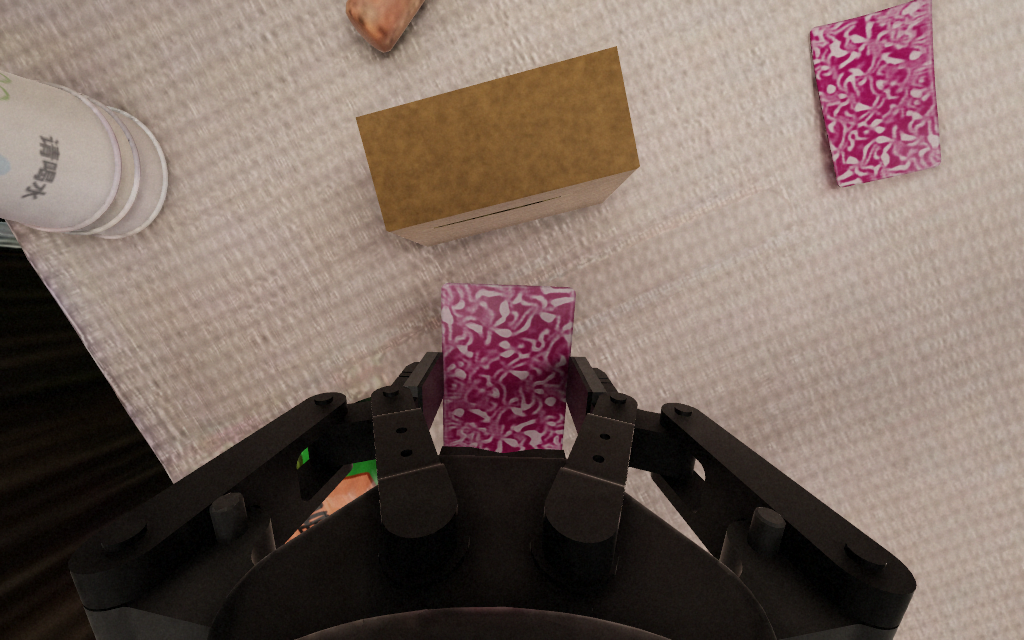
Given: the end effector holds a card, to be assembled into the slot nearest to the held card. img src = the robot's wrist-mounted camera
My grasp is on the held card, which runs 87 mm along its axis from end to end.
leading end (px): [508, 284]
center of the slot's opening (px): [496, 212]
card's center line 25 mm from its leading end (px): [506, 341]
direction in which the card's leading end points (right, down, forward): [0.04, -0.96, -0.26]
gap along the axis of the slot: 32 mm
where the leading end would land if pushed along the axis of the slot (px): [490, 207]
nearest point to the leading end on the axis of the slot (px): [513, 283]
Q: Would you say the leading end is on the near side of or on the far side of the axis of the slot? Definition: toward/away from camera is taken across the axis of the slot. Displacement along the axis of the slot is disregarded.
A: near side
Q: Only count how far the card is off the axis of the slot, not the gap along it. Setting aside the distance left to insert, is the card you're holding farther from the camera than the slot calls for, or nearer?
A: Nearer
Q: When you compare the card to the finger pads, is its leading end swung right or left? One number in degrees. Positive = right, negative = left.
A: 0
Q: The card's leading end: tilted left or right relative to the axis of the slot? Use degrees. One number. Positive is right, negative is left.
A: +15
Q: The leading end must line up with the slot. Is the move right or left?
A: right
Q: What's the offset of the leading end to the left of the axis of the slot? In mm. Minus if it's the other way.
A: +2
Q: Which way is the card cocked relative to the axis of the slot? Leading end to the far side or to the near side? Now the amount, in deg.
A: 10° to the near side
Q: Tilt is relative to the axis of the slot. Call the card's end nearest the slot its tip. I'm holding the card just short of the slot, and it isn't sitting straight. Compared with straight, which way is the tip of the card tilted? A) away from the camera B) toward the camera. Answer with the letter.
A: B
